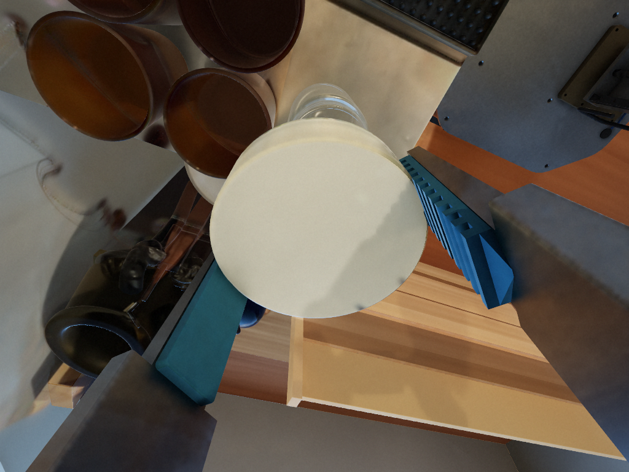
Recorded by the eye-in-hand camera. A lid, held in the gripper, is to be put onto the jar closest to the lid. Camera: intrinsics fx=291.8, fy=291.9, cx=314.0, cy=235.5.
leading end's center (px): [317, 211]
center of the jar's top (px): [328, 150]
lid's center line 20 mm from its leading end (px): [319, 246]
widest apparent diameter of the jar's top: 85 px
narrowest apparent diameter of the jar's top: 81 px
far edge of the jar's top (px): [333, 188]
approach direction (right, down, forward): [-0.02, -0.55, 0.83]
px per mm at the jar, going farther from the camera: 1.5
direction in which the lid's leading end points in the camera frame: [-0.03, -0.56, 0.83]
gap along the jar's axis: 106.8 mm
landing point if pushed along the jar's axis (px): [312, 131]

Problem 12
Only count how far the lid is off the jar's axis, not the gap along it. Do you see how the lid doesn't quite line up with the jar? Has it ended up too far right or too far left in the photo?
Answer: It's ended up too far left.

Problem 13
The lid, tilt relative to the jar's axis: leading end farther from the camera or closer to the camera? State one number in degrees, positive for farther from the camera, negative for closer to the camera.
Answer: -1

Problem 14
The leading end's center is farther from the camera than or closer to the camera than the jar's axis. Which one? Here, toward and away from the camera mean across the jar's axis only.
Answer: closer
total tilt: 1°
